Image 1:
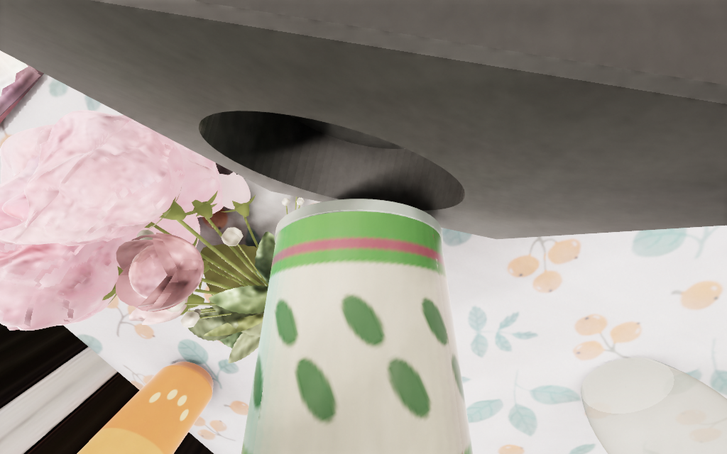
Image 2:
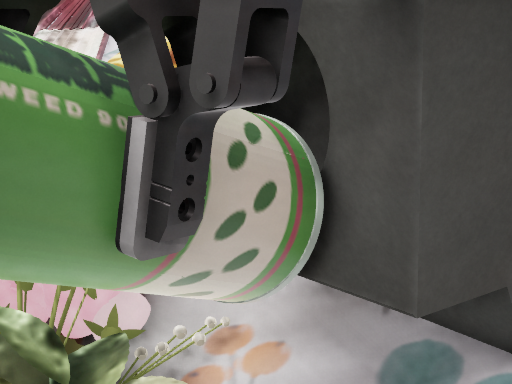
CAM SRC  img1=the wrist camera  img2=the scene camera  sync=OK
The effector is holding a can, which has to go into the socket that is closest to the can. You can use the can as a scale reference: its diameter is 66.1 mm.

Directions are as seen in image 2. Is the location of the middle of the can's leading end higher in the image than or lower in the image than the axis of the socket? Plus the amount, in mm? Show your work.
Leading end at (242, 208), socket at (261, 110)
Gap along the axis ≈ 15.6 mm
Pushed straight in, it lands at (276, 200)
Its miss has a component of 91.1 px toward the bottom of the picture
Scale that way ≈ 2.82 px/mm
Offset = 91.1 / 2.82 = 32.3 mm
So: lower, 32.3 mm

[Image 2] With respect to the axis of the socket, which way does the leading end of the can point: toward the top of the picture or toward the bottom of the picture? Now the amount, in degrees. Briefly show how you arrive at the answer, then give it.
Leading end at (242, 208)
50 mm back along its center line: (149, 188)
If it were straight, that would be at (120, 236)
The difference has a component of 42.8 px toward the top of the picture
At about 3.18 px/mm, that's 42.8 / 3.18 = 13.5 mm
Its tail end leans asin(13.5 / 50) = 16° that way, so its leading end points toward the bottom of the picture
So: down, 16 degrees

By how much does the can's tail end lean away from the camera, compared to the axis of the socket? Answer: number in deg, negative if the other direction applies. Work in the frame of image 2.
-19
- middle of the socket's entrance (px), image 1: (338, 180)
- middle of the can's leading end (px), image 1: (359, 240)
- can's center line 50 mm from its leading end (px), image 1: (358, 380)
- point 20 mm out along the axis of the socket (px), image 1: (323, 246)
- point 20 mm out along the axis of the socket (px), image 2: (216, 117)
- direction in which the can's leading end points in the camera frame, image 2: [0.57, 0.14, 0.81]
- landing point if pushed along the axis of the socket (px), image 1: (367, 204)

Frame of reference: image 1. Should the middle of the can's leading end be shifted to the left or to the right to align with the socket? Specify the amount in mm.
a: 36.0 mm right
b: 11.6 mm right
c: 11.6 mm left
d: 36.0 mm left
c

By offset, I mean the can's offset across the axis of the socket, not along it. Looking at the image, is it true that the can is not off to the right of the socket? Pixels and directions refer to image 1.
No
